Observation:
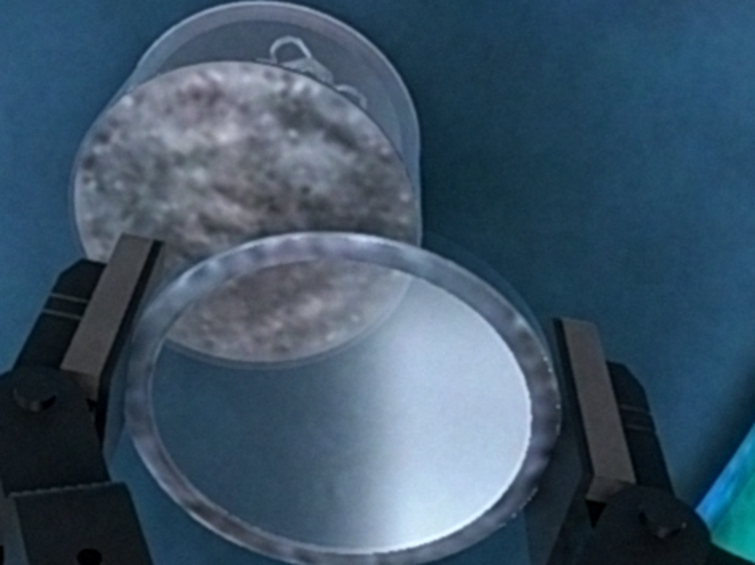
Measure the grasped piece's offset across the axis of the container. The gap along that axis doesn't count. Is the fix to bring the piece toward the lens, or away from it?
Toward the lens, 5.1 mm.

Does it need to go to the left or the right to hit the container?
left

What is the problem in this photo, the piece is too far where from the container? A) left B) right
B
